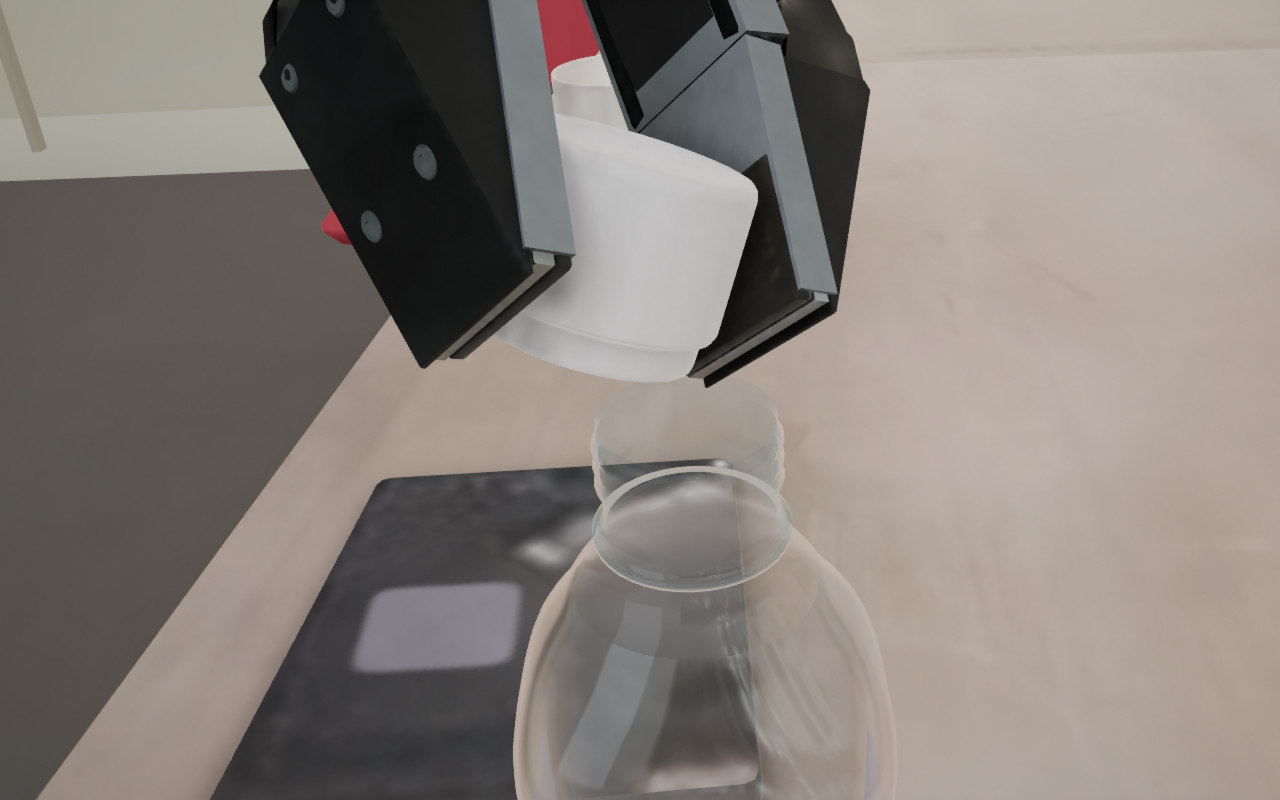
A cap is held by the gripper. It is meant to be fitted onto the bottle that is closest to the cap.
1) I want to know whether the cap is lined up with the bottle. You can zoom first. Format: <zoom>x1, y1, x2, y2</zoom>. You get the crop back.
<zoom>120, 70, 850, 800</zoom>
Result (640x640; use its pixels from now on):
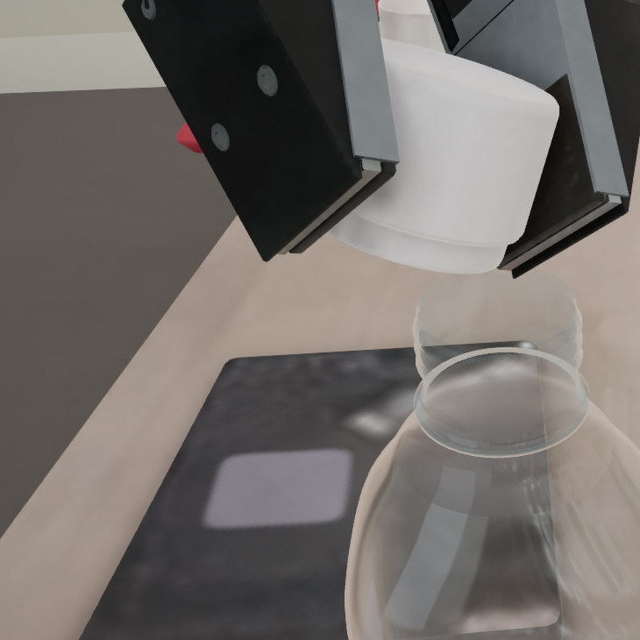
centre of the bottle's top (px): [496, 315]
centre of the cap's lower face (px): [405, 233]
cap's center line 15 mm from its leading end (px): [433, 134]
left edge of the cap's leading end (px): [306, 206]
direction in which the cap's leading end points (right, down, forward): [-0.28, 0.90, 0.32]
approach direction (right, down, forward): [0.07, 0.87, 0.49]
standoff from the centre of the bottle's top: 18.3 mm
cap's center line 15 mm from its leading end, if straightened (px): [395, 135]
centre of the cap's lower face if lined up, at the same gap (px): [490, 210]

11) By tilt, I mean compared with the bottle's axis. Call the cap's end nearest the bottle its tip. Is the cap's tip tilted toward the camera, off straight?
Yes.

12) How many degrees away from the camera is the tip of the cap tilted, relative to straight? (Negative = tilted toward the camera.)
-10°

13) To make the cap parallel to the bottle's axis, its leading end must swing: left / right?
right

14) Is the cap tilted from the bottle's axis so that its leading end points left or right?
left

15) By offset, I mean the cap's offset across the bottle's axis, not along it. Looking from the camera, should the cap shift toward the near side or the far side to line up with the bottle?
Far side

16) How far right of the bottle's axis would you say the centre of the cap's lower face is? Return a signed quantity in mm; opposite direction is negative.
-12.8

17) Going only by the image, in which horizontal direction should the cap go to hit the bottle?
Rightward
